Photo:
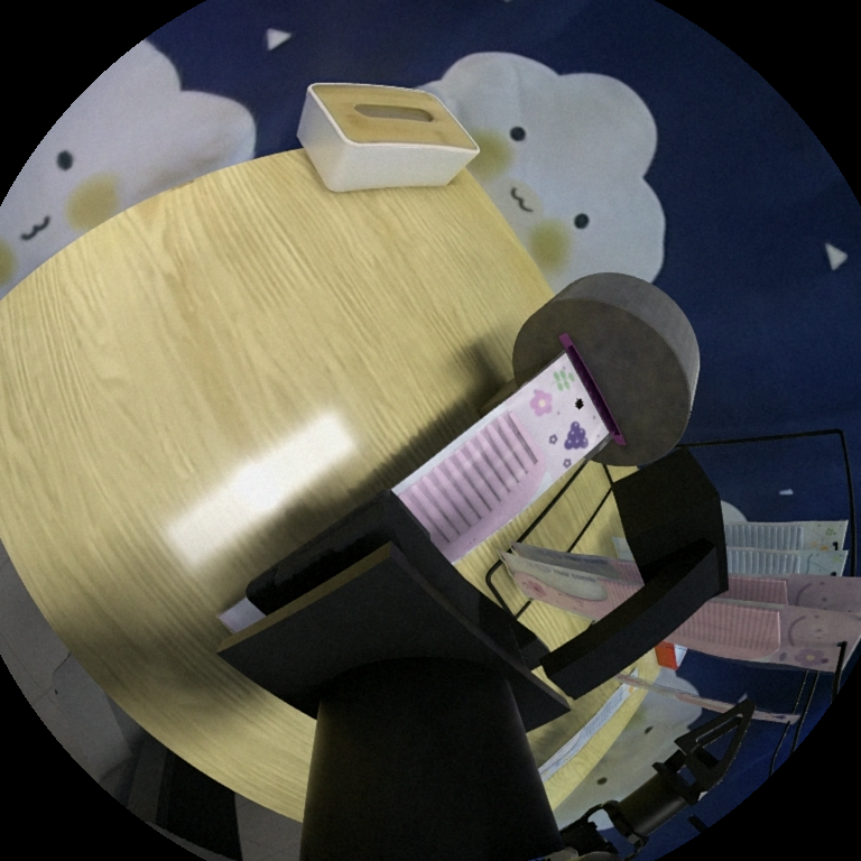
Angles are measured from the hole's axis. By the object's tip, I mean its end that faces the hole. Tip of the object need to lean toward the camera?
No

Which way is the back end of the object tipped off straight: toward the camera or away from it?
The back end is tipped away from the camera.

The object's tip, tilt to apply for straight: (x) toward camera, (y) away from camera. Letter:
y

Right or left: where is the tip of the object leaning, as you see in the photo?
right

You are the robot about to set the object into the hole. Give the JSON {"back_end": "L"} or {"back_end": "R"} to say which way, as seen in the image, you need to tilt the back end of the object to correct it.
{"back_end": "R"}

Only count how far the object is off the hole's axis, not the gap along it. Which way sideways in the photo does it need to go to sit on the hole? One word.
right

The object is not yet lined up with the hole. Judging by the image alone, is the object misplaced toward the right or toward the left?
Toward the left
